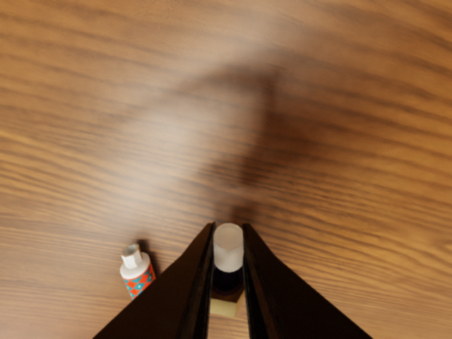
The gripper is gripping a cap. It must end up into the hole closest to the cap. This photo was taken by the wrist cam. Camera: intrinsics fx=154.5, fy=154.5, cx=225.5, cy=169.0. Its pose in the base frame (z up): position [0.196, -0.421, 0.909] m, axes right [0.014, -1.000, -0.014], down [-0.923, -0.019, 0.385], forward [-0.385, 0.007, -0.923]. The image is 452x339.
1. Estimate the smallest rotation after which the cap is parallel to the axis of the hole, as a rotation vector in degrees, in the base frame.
[0, -5, -1]
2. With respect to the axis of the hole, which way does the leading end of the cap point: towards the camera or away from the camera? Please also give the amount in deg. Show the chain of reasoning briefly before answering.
If it were straight, the cap would be seen about 26° from end-on
It's seen about 31° from end-on
Its back end leans 31 - 26 = 5° away from the camera, so its leading end points towards the camera
Final answer: 5° towards
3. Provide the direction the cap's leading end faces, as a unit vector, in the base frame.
[-0.99, -0.01, -0.13]
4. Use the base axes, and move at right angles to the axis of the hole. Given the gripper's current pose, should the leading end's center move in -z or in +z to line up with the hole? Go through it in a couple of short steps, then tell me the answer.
Move right ≈ -1.6 mm, along [0.00, -1.00, 0.02]
Move away from the camera ≈ -2.0 mm, along [0.22, -0.02, -0.98]
z: -1.6 × 0.02 + -2.0 × -0.98 = 1.9 mm
Final answer: +z
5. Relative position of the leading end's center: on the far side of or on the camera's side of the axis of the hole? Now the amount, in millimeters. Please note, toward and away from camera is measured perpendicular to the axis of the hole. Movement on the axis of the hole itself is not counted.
2.0 mm to the far side
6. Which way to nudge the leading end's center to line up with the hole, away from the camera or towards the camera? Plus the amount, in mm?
2.0 mm towards
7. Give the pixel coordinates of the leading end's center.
(228, 255)
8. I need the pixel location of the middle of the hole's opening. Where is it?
(225, 272)
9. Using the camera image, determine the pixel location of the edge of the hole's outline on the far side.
(226, 256)
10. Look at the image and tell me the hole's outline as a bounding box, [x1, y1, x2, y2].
[210, 256, 240, 290]
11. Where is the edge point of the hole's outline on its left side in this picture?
(210, 271)
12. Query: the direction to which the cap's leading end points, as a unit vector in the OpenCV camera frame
[0.00, 0.86, 0.50]
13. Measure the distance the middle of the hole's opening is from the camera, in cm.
11.2 cm
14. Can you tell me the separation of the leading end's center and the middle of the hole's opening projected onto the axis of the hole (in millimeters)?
16.3
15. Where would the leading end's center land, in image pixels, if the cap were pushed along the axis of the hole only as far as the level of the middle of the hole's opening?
(228, 268)
